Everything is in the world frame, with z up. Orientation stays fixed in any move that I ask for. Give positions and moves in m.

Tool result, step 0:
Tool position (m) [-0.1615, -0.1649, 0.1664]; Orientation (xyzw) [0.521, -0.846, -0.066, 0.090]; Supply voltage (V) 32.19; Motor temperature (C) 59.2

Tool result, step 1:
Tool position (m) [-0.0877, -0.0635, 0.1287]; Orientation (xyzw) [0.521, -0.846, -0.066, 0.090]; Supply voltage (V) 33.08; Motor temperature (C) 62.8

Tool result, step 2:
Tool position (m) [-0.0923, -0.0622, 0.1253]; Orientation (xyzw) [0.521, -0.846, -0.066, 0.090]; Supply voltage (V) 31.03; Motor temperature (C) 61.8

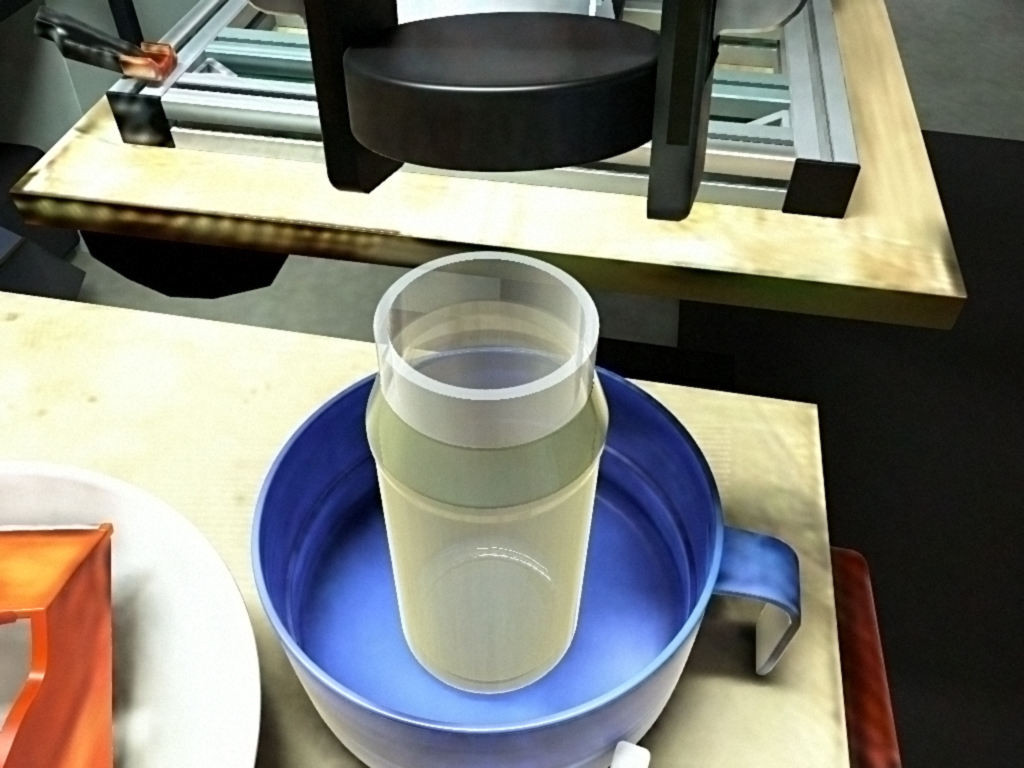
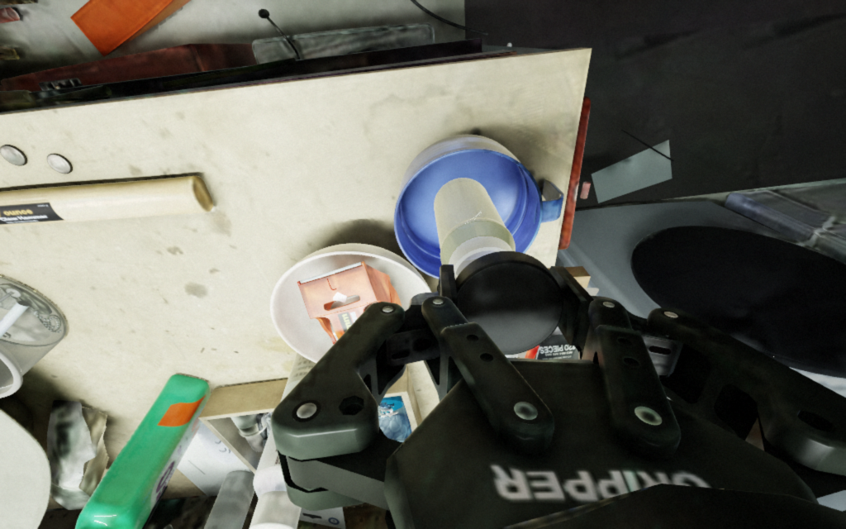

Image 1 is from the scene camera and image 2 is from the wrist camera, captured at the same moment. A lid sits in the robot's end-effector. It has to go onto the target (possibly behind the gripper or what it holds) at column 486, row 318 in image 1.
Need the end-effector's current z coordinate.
0.1253 m
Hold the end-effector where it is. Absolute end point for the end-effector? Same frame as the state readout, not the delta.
[-0.0923, -0.0622, 0.1253]
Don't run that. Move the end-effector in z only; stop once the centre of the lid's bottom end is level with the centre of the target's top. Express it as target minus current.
[0.0000, 0.0000, -0.0332]
